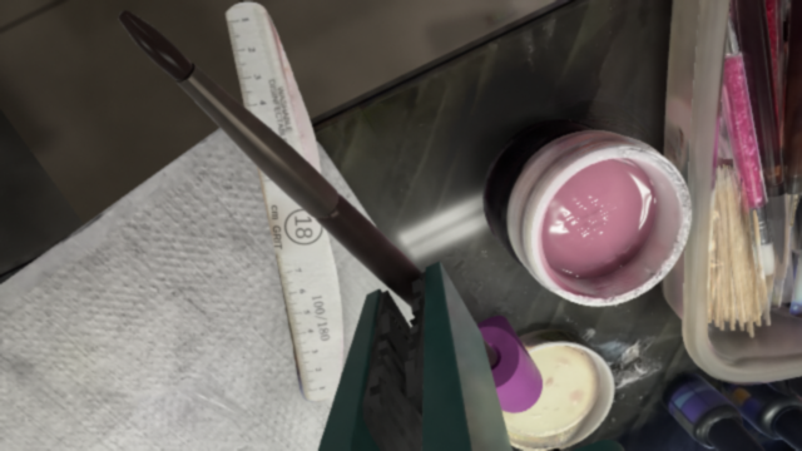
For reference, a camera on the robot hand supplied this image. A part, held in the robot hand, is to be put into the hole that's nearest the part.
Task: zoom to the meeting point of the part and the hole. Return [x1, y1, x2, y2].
[410, 280, 540, 410]
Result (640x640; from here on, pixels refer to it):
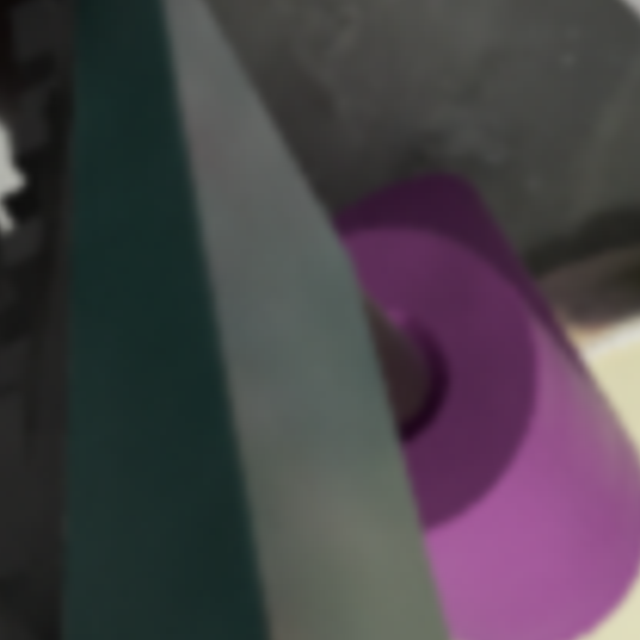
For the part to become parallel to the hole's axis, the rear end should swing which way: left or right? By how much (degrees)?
Can't tell exactly from this view: somewhere between 27.0° left and 6.0° right. I'd look again from closer, or from another side.
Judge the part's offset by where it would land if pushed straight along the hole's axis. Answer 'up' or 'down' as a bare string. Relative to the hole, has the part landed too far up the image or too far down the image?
down
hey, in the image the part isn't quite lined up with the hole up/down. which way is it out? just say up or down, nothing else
down
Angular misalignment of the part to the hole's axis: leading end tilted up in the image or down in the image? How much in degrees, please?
Unclear from this view: probably between 6.0° up and 27.0° down. I'd look again from closer, or from another side.
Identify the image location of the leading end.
(393, 389)
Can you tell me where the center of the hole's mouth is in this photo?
(381, 379)
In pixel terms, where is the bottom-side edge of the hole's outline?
(387, 448)
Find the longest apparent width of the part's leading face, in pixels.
87 px
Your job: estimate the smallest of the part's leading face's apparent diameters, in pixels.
82 px
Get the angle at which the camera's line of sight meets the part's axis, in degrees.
23.5°
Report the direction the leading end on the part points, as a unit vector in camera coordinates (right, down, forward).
[0.43, 0.48, 0.77]
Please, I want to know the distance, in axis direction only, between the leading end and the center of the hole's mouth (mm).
1.5 mm
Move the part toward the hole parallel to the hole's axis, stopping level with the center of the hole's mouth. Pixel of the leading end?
(399, 395)
